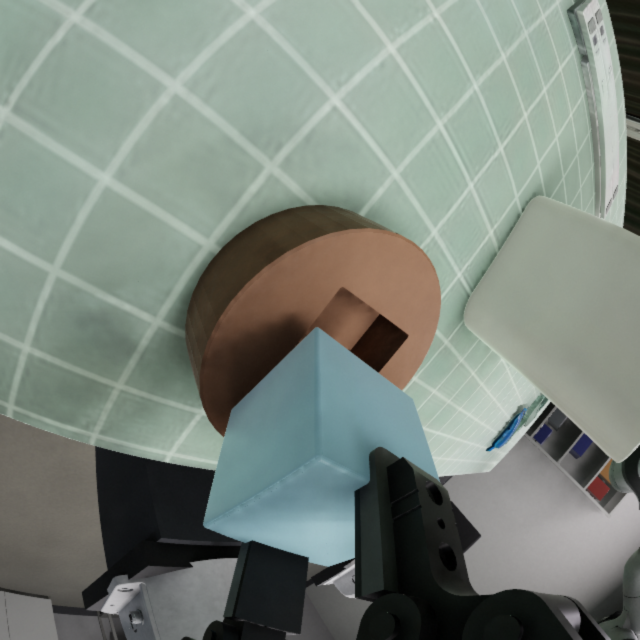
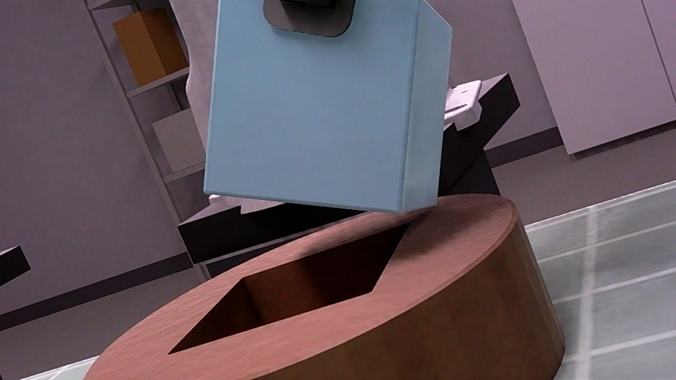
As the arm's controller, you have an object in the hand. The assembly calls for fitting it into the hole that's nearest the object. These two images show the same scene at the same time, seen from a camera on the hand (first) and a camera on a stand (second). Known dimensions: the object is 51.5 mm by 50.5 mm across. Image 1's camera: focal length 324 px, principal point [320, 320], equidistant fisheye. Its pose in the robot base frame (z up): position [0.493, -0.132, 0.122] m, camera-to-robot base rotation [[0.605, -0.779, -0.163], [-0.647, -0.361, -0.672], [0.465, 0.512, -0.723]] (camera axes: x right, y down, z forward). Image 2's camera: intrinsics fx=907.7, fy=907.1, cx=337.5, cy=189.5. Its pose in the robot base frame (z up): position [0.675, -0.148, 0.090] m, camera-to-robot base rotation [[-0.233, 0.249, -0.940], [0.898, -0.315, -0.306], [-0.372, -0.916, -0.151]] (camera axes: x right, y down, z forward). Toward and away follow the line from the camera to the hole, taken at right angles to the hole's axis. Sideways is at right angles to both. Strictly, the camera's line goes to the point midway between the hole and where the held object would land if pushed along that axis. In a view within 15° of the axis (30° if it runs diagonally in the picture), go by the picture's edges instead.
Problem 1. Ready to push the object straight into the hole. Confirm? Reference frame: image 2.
Not yet. Swing the object's back end 27° to the left and 4° toward the viewer, pivoting on its leading end. Shift the object 1.59 cm to the left and 0.74 cm toward the viewer. Then slide it straight in.
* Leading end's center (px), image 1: [321, 406]
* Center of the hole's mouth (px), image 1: [340, 364]
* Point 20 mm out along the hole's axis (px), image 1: [365, 395]
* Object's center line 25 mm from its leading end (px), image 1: [323, 458]
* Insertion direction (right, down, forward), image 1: [-0.46, -0.51, 0.72]
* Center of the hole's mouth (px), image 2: [297, 283]
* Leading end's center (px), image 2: [328, 200]
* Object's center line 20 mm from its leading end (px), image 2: [334, 126]
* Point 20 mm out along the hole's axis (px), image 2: [268, 214]
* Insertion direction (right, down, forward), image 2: [0.37, 0.92, 0.15]
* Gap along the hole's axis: 1.61 cm
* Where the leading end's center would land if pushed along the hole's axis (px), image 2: [350, 254]
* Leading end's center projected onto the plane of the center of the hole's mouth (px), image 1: [303, 379]
